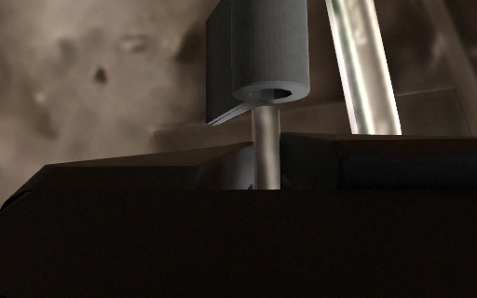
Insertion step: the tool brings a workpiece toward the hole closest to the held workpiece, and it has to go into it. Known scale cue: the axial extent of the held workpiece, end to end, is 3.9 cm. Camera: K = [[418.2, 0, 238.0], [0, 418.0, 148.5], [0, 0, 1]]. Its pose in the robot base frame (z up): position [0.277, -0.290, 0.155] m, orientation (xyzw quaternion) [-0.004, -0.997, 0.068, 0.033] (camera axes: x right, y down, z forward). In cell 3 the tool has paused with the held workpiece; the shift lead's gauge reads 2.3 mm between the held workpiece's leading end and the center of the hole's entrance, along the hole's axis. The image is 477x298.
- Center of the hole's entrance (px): (270, 94)
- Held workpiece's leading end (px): (265, 110)
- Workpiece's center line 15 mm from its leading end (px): (266, 160)
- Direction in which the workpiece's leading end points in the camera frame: [-0.02, -0.98, 0.22]
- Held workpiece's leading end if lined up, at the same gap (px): (270, 102)
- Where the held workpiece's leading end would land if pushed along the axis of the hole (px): (265, 102)
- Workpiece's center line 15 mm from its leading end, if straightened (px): (266, 161)
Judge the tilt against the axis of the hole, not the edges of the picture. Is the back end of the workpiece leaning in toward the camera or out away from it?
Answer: toward
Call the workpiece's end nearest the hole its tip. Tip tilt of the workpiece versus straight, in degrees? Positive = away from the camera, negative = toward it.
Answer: +5°
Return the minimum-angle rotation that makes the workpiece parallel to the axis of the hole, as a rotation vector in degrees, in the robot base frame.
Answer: [-5, 0, 0]
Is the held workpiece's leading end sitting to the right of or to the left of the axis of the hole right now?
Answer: Left
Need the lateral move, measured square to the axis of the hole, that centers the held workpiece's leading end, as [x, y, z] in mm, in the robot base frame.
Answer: [-0.3, 0.0, 8.7]
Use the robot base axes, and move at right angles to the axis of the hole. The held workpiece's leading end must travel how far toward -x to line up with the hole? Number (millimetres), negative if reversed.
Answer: 0.3
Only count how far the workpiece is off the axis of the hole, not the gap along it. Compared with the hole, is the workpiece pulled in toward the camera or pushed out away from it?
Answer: Pushed out
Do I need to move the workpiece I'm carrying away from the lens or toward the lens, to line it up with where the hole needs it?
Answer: I need to move it toward the lens.
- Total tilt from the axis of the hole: 5°
